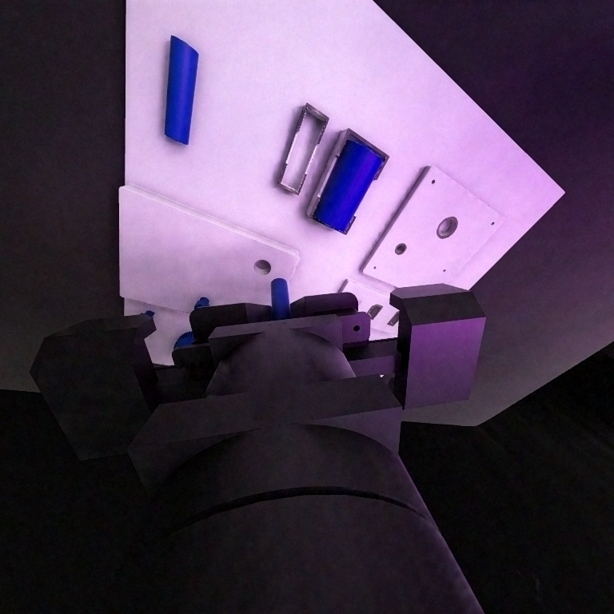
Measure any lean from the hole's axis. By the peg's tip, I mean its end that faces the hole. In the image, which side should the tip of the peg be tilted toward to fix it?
Right

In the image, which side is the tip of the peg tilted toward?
Left

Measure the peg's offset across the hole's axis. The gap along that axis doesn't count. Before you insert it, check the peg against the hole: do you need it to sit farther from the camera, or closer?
Closer

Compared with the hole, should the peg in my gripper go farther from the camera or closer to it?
It should go closer to the camera.

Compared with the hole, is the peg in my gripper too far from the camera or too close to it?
It's too far from the camera.

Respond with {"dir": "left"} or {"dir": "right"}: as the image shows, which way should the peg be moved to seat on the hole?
{"dir": "left"}

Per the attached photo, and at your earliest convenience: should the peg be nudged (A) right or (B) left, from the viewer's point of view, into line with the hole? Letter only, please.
B

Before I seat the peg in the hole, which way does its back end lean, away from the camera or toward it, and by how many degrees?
Away from the camera, by 12 degrees.
